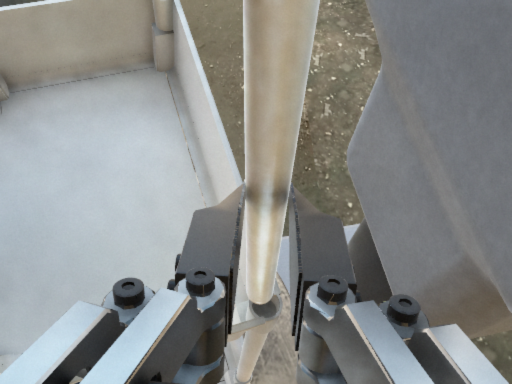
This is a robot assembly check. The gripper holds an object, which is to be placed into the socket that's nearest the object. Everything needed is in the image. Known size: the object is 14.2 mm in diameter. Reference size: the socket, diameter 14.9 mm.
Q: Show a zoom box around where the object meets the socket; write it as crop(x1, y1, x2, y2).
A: crop(230, 240, 330, 340)
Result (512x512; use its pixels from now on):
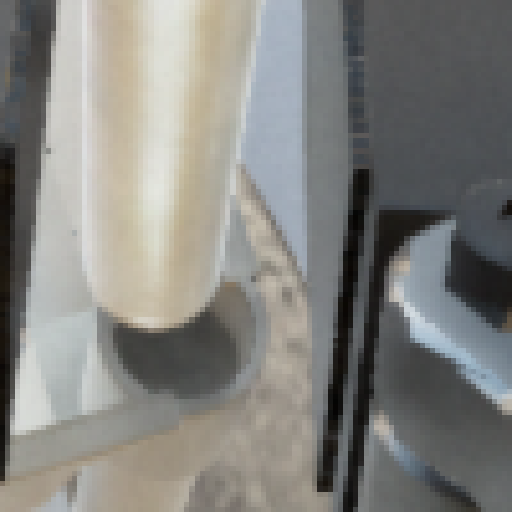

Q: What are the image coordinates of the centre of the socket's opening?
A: (183, 327)

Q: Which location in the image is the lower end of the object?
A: (152, 263)

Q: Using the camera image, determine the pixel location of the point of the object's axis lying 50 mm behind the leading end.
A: (165, 97)

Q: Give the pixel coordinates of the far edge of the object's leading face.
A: (171, 199)

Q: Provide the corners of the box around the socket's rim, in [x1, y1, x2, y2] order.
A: [111, 257, 254, 398]

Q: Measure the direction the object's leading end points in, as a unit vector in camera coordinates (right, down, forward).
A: [-0.01, 0.47, 0.88]

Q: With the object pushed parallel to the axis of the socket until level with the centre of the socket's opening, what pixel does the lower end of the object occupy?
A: (150, 272)

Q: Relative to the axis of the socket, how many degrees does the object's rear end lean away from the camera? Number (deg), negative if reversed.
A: -2

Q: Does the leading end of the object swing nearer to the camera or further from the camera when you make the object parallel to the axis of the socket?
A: Nearer

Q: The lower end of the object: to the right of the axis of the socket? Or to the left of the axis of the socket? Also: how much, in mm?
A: Left, 4.9 mm

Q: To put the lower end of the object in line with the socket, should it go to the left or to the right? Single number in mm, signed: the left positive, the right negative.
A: -4.9

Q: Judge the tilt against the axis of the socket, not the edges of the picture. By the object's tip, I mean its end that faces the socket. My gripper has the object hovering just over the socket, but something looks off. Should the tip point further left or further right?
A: Further left.

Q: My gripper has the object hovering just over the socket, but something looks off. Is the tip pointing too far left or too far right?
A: Too far right.

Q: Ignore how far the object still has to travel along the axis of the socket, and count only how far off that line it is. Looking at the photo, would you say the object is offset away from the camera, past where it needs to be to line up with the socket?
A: Yes

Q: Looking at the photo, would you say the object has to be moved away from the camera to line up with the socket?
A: No
